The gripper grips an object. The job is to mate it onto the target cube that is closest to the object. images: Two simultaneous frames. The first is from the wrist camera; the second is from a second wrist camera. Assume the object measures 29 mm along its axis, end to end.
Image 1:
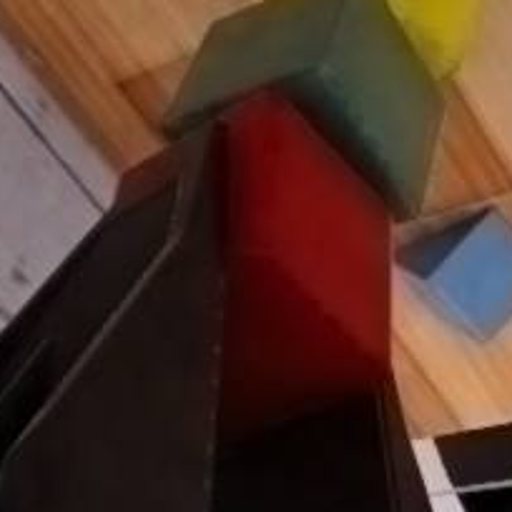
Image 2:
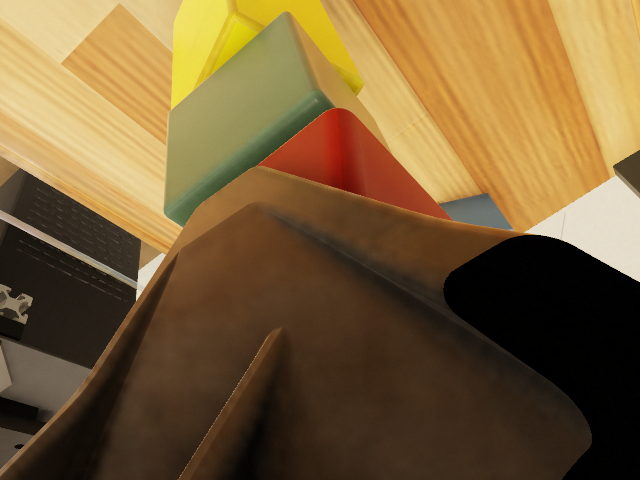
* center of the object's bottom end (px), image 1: (255, 197)
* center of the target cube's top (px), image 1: (287, 173)
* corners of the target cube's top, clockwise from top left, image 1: (150, 127), (321, 61), (424, 220), (258, 268)
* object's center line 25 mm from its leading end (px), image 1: (239, 332)
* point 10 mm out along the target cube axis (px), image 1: (269, 218)
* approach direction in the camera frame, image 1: [0.28, -0.68, 0.68]
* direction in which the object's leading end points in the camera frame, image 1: [0.10, -0.72, 0.69]
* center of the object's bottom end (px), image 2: (327, 227)
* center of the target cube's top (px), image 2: (300, 214)
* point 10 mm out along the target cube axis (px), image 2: (311, 261)
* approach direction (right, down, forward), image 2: [-0.19, -0.69, 0.69]
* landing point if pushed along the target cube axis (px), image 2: (321, 205)
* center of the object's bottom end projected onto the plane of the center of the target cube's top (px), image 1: (264, 175)

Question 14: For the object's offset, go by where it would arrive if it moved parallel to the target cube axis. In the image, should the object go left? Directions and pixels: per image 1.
No

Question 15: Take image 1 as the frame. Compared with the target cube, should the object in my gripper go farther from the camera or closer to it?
It should go closer to the camera.

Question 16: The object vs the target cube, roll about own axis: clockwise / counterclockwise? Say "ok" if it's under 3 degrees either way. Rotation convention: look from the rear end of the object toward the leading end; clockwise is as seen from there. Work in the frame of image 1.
counterclockwise

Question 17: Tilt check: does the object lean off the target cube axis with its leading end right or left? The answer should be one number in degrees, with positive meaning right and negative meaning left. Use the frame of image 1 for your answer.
-10

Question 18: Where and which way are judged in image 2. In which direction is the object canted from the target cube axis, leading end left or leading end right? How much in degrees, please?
right, 10 degrees

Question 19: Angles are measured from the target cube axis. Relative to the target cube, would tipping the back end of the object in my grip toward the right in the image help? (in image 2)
Yes

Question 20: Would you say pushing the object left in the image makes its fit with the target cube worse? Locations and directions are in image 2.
No

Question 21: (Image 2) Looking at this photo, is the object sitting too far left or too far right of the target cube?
It's sitting too far right.
